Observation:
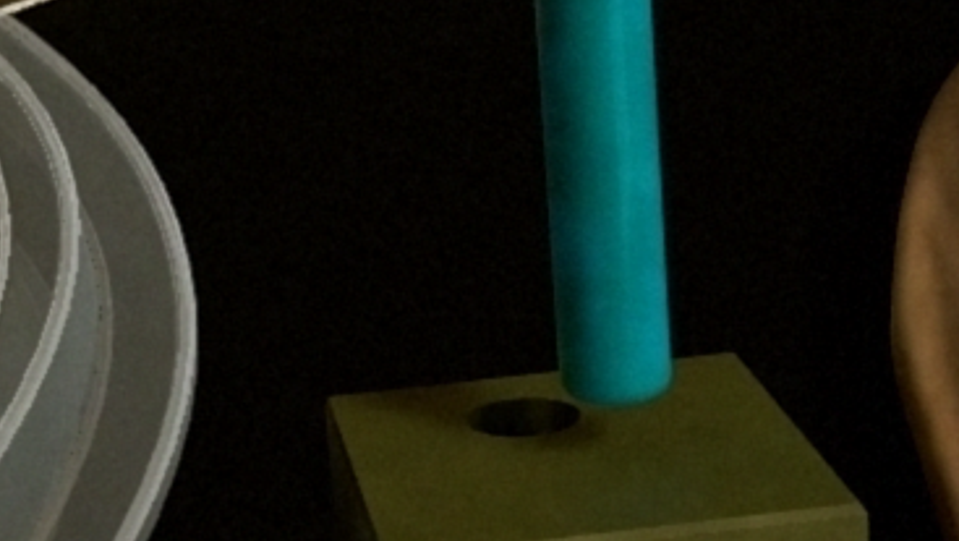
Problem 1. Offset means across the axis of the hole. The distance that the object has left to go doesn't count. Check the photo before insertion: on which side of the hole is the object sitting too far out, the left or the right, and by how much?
The right, 6.2 mm
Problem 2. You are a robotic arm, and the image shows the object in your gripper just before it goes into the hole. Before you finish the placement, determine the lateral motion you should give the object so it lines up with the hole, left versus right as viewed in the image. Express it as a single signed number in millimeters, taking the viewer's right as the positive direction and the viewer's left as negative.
-6.2 mm
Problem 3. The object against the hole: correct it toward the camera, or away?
away
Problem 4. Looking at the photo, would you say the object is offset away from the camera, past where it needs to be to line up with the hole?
No
